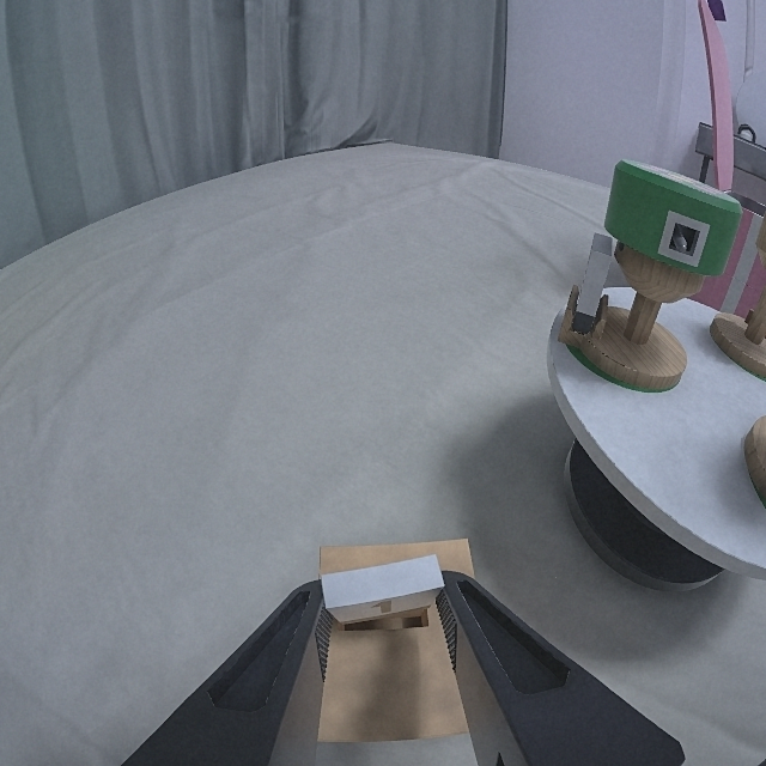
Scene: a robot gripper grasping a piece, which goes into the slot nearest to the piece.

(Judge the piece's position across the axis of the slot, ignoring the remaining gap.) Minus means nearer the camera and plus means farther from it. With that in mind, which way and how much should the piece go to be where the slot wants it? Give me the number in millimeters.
-1.5 mm

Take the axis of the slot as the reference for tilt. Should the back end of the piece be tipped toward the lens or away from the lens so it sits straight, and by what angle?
Away from the lens, 9.1°

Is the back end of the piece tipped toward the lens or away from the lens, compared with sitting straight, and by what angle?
Toward the lens, 9.1°

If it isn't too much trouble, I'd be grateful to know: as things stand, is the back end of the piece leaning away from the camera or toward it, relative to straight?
Toward

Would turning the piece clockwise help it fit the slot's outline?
Yes.

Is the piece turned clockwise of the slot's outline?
No.

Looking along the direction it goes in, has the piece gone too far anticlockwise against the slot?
Yes

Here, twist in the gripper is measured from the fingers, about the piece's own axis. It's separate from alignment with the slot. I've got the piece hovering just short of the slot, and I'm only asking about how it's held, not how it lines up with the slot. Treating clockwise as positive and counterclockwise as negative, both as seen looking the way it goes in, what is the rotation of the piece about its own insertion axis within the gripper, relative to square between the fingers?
-7.8°
